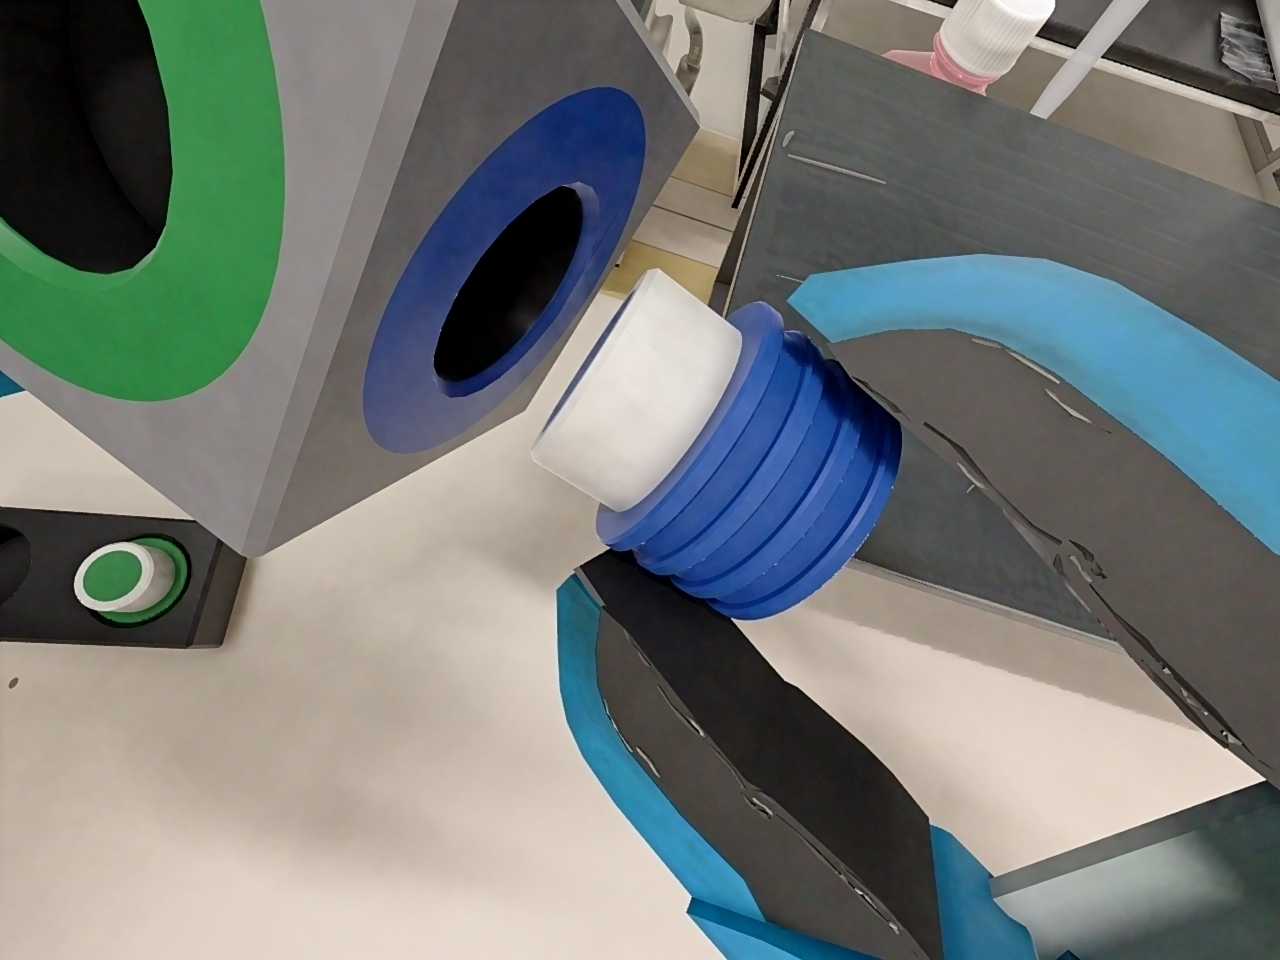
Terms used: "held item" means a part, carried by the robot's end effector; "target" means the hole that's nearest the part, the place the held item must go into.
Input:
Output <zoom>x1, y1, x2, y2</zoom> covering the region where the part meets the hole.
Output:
<zoom>230, 30, 830, 630</zoom>
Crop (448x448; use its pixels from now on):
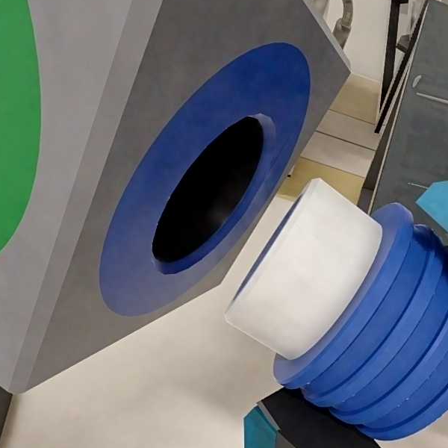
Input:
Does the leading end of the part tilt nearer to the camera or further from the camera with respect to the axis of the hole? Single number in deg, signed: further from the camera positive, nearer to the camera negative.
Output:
-13
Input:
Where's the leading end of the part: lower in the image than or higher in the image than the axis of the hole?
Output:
Lower
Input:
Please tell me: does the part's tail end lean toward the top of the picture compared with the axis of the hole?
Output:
Yes
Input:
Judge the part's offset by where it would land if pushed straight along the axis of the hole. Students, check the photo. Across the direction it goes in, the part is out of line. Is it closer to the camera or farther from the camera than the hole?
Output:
Closer
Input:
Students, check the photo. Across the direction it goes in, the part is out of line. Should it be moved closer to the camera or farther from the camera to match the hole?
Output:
Farther
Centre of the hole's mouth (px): (218, 202)
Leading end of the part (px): (266, 248)
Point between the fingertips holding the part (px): (352, 305)
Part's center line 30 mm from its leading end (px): (385, 330)
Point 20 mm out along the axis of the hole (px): (297, 265)
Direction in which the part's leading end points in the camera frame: [-0.82, -0.52, -0.25]
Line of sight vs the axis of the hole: 70°
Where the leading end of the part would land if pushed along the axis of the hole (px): (210, 203)
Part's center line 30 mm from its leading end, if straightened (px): (387, 345)
